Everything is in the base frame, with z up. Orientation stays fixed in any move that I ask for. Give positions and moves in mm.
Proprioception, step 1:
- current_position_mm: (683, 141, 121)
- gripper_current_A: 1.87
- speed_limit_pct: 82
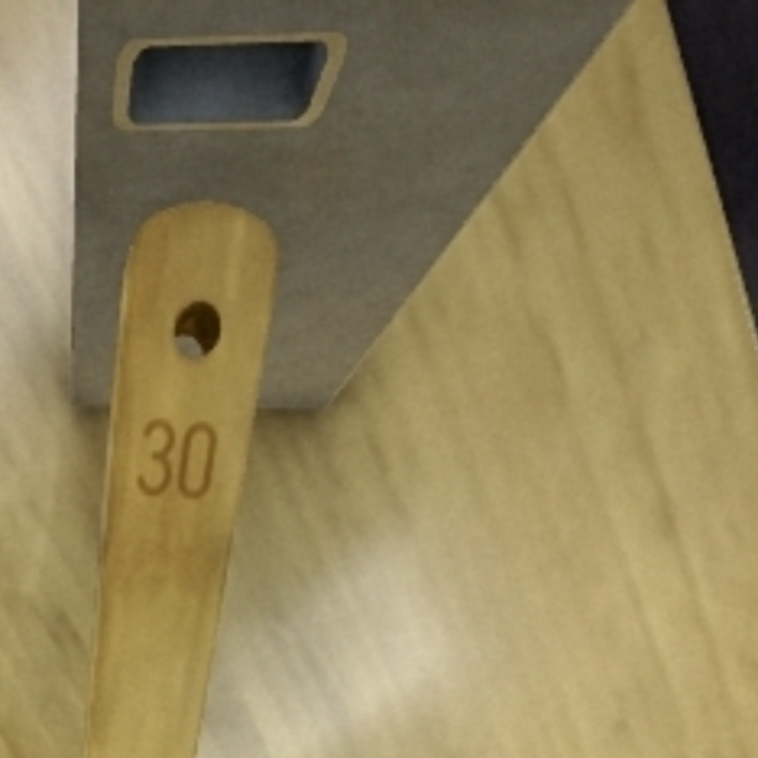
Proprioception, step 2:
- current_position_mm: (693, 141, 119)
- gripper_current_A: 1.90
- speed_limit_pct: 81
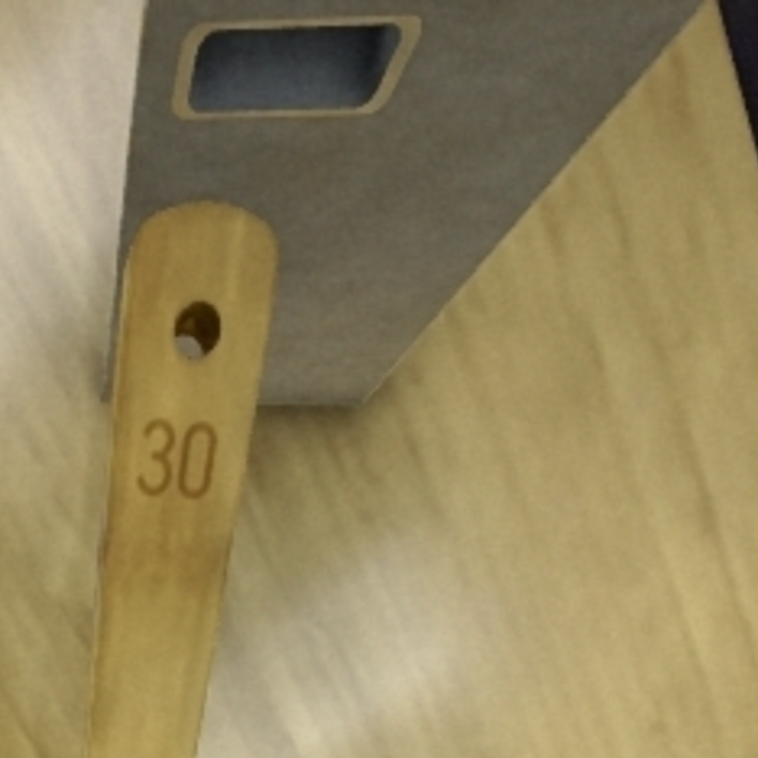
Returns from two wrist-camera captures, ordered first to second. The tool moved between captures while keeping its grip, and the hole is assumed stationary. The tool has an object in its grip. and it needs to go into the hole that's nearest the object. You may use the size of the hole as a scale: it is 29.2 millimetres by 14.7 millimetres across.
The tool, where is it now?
(693, 141, 119)
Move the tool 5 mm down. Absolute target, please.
(693, 141, 114)
